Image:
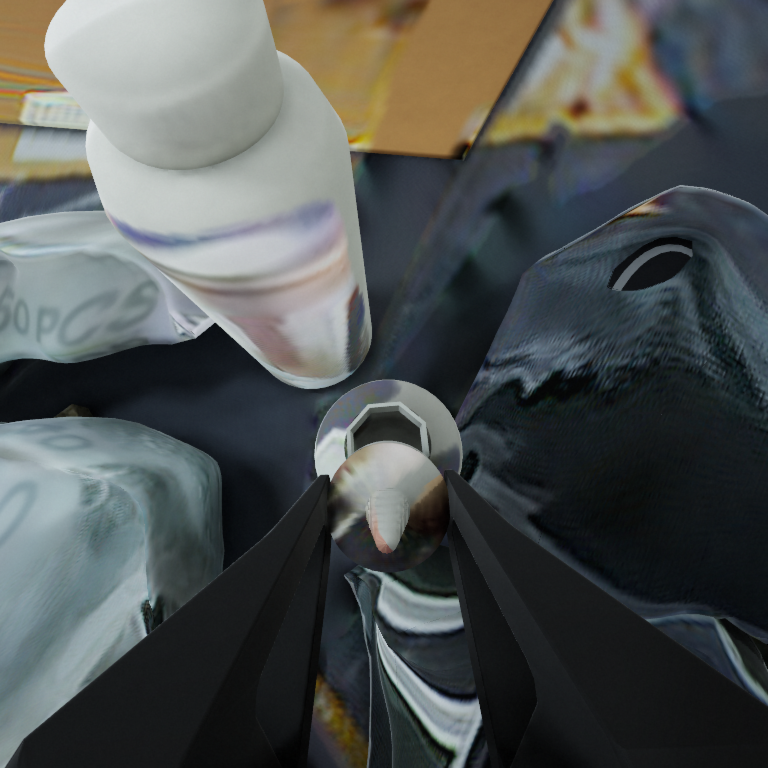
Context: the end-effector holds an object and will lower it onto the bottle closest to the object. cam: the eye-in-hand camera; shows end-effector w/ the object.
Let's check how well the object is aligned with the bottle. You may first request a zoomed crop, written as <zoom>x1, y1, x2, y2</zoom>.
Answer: <zoom>150, 340, 510, 700</zoom>
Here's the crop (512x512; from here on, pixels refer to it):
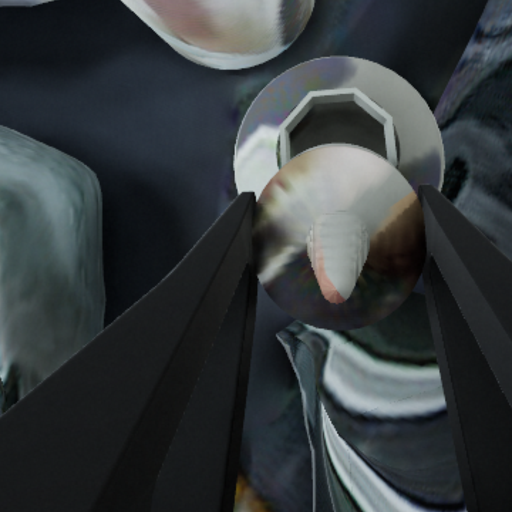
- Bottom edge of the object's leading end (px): (338, 305)
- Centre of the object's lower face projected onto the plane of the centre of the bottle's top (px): (338, 221)
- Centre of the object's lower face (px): (338, 222)
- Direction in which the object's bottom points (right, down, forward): [0.02, 0.09, 1.00]
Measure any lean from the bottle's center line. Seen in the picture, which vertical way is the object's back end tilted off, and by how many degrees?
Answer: Down, 11°
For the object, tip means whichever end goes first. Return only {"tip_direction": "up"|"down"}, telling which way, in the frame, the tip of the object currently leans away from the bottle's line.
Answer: {"tip_direction": "up"}
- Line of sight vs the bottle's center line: 6°
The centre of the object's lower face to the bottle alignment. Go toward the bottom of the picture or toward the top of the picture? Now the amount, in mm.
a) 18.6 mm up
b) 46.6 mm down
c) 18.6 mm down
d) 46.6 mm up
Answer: a
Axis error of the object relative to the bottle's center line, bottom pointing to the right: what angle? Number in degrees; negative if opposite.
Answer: 0
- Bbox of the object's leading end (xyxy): [259, 143, 417, 304]
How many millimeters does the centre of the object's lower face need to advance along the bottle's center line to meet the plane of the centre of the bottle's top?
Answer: Hard to tell from nearly end-on: probably 2 to 16 mm. A side view would help.
